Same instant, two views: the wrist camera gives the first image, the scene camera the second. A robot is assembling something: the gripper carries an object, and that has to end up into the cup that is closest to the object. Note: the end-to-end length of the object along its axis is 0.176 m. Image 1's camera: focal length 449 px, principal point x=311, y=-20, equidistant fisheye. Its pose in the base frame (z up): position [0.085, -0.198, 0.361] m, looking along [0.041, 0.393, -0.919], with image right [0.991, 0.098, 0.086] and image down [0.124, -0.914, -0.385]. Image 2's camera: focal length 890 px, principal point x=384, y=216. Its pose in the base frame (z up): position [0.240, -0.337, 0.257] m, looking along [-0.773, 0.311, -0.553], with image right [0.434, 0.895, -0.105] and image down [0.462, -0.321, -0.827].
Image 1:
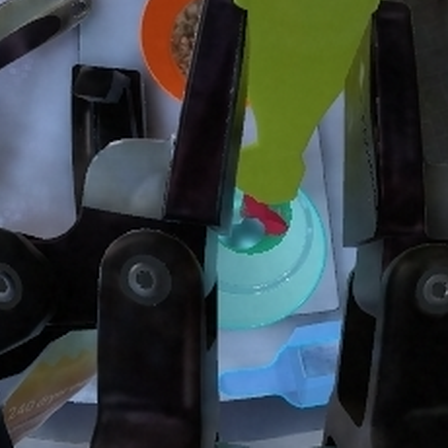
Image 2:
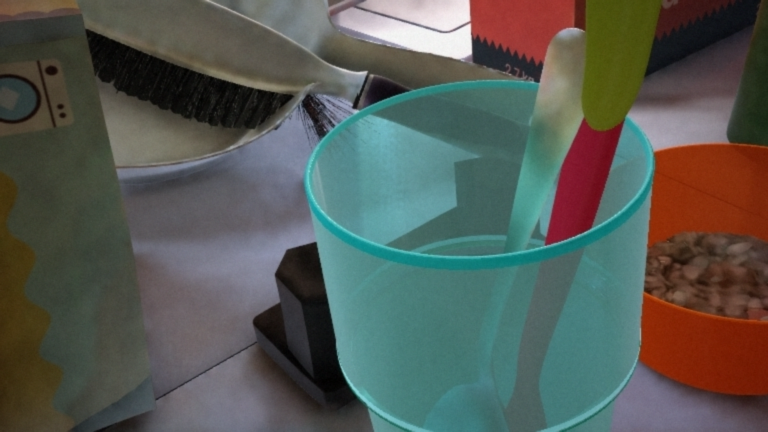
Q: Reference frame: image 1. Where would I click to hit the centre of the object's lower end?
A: x=271, y=203
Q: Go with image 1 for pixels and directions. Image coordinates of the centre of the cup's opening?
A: x=234, y=247
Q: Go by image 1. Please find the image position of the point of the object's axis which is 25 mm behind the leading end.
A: x=274, y=191
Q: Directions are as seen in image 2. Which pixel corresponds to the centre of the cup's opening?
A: x=475, y=156
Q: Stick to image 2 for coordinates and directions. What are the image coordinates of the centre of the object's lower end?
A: x=594, y=129
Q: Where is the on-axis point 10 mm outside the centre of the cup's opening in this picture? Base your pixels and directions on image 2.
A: x=473, y=120
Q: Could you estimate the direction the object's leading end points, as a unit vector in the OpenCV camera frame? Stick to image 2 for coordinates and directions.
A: [-0.18, 0.88, 0.45]
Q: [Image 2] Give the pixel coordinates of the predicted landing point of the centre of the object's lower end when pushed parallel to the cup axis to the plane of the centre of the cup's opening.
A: x=593, y=151
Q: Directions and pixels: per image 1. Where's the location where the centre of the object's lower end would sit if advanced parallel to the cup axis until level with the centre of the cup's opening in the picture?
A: x=271, y=202
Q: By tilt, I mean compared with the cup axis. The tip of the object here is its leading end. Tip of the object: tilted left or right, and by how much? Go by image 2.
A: Left by 15°
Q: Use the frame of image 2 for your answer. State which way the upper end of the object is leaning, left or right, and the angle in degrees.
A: Right, 15 degrees
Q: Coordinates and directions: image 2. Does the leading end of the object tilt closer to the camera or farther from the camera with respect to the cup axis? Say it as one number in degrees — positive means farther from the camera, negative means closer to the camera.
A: -9
